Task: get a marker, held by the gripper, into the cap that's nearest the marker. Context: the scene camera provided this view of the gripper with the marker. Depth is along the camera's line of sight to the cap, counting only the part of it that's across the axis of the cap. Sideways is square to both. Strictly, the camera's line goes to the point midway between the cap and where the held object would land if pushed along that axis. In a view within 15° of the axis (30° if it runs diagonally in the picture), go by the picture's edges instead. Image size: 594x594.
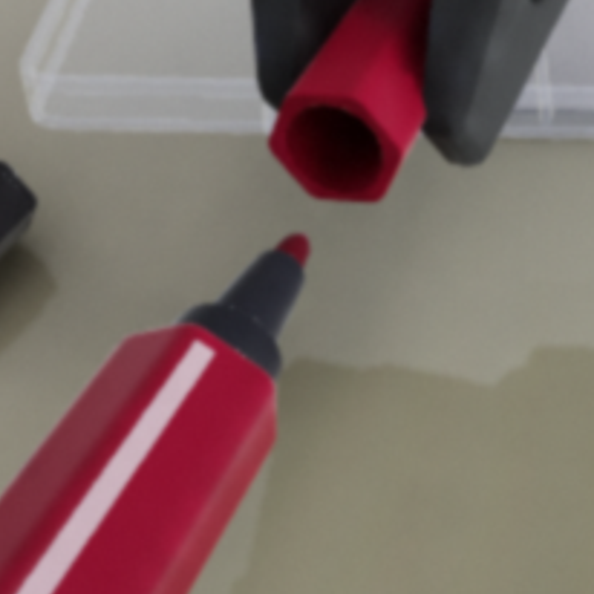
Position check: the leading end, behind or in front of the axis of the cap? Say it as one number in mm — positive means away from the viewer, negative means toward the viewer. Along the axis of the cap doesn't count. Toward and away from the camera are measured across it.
-3.3

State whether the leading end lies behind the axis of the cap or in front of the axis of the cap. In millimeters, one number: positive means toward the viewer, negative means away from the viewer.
+3.3

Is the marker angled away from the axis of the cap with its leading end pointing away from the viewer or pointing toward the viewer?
away

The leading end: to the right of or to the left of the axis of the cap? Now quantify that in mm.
right, 1.5 mm

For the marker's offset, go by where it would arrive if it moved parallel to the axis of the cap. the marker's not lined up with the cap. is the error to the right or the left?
to the right
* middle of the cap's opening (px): (333,150)
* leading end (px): (304,235)
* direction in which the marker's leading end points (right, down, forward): [0.21, -0.60, 0.77]
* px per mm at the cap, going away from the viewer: 9.5
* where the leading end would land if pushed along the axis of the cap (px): (366,134)
